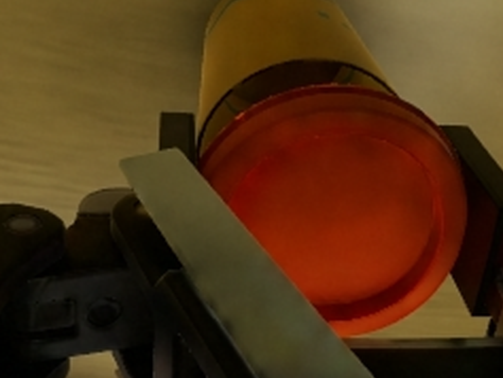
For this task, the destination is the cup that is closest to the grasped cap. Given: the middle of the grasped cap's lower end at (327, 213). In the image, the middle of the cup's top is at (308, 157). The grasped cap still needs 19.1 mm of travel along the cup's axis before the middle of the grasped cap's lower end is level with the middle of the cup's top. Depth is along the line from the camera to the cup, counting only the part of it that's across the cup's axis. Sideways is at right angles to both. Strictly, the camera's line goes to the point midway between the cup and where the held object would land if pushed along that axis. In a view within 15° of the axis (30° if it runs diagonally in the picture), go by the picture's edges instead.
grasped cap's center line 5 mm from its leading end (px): (332, 227)
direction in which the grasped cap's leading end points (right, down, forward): [-0.03, -0.42, 0.91]
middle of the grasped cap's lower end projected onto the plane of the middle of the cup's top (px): (307, 159)
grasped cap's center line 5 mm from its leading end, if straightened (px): (332, 228)
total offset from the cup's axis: 0.3 mm
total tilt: 3 degrees
